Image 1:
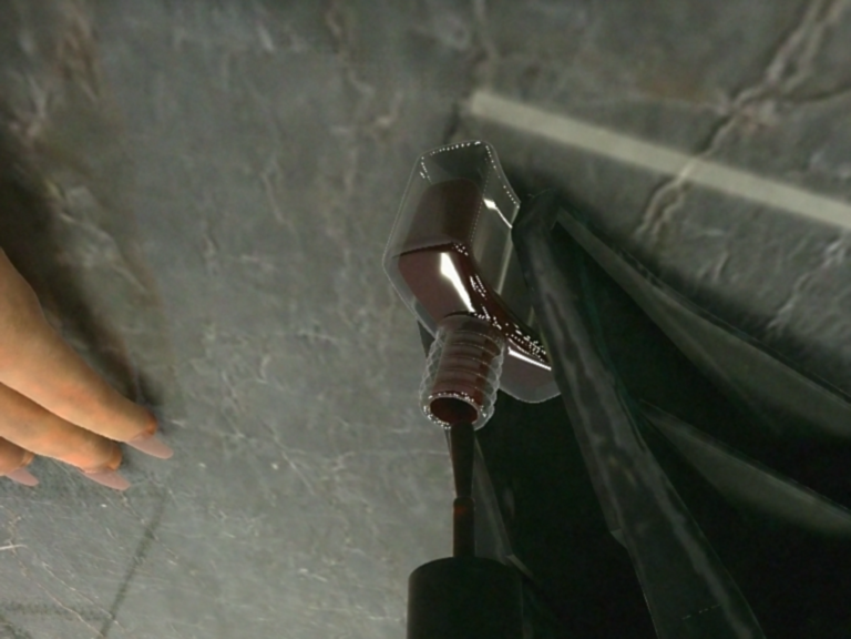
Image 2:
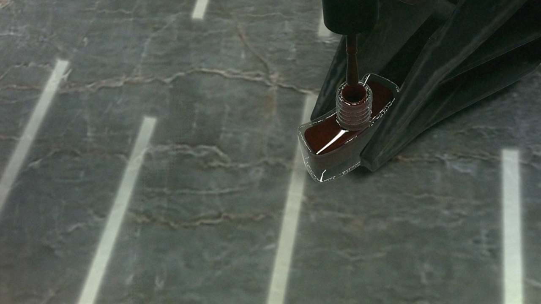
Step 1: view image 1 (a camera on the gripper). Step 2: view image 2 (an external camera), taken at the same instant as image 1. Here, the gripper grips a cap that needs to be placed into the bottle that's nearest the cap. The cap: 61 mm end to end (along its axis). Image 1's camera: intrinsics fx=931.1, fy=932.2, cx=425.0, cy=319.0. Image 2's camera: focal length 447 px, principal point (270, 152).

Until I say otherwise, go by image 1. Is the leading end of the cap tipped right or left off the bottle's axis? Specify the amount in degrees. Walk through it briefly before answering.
Leading end at (462, 424)
30 mm back along its center line: (463, 618)
If it were straight, that would be at (413, 614)
The difference has a component of 49.2 px right
At about 7.71 px/mm, that's 49.2 / 7.71 = 6.4 mm
Its back end leans asin(6.4 / 30) = 12° that way, so its leading end points left
Final answer: Left, 12 deg
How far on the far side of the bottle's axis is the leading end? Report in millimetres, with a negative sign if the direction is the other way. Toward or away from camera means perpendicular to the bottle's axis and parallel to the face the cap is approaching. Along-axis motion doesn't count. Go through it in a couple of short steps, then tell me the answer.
Image 1: leading end at (462, 424), bottle at (453, 411)
Image 2: leading end at (352, 84), bottle at (353, 92)
Let g be the gap along the axis, d the offset away from image 1's camera, and s the offset to the right in image 1
s ≈ 1.8 mm
In image 1 it looks 1.5 mm out along the axis: 0.85 g + 0.53 d = 1.5
In image 2 it looks -0.5 mm across the axis (right is positive): 1.0 d + 0.02 s = -0.5
Solving: g = 2.1 mm, d = -0.5 mm
Final answer: -0.5
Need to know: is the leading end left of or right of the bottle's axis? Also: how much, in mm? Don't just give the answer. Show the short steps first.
Leading end at (462, 424), bottle at (453, 411)
Gap along the axis ≈ 2.2 mm
Pushed straight in, it lands at (465, 412)
Its miss has a component of 11.8 px right
Scale that way ≈ 6.59 px/mm
Offset = 11.8 / 6.59 = 1.8 mm
Final answer: Right, 1.8 mm
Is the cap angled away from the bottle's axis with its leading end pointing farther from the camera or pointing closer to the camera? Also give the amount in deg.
Farther, 3 deg
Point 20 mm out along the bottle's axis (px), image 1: (421, 529)
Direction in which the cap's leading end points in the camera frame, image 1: [0.02, -0.76, 0.65]
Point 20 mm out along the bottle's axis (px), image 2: (355, 54)
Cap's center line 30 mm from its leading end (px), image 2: (350, 2)
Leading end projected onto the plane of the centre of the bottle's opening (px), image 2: (352, 87)
